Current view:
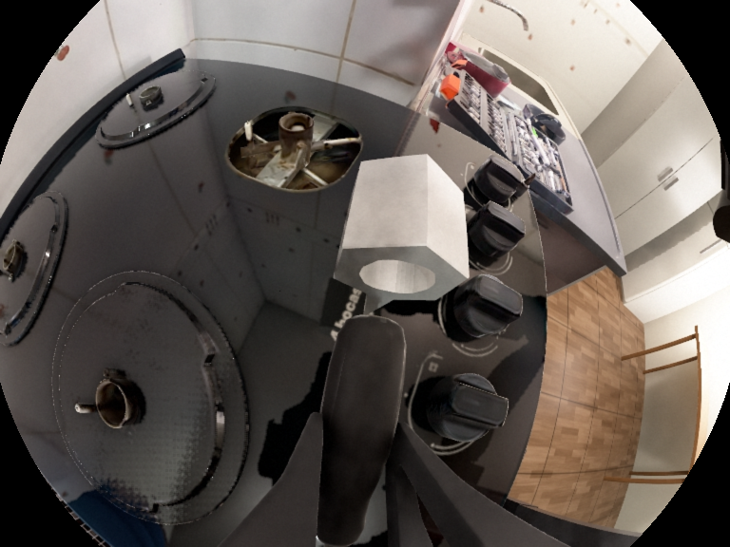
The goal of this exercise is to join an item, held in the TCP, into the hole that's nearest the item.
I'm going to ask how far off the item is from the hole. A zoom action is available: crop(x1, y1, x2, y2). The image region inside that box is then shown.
crop(150, 157, 540, 547)
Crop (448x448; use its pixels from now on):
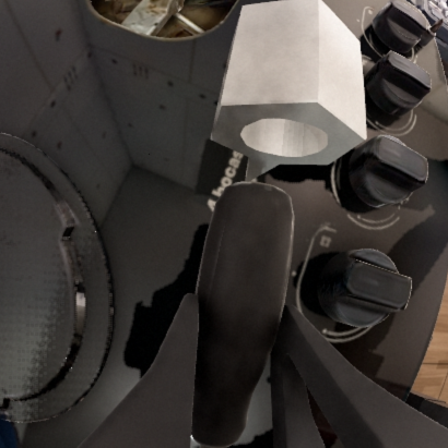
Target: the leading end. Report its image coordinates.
(258, 185)
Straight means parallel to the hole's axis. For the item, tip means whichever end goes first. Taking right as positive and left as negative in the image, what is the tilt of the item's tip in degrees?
2°
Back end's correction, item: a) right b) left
a
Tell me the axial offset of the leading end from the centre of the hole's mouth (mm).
16.3 mm
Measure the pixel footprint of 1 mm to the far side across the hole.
1.3
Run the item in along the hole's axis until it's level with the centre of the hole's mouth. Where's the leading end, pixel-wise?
(265, 137)
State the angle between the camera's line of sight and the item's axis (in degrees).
80°
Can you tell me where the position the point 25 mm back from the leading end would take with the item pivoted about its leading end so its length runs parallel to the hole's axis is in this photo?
(247, 266)
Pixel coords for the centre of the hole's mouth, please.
(284, 140)
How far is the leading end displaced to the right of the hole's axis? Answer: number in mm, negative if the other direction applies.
-6.3
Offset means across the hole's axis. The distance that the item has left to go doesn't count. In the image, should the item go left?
No
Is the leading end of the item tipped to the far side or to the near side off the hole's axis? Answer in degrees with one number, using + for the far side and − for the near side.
-6
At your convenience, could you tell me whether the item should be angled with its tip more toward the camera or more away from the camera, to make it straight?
Away
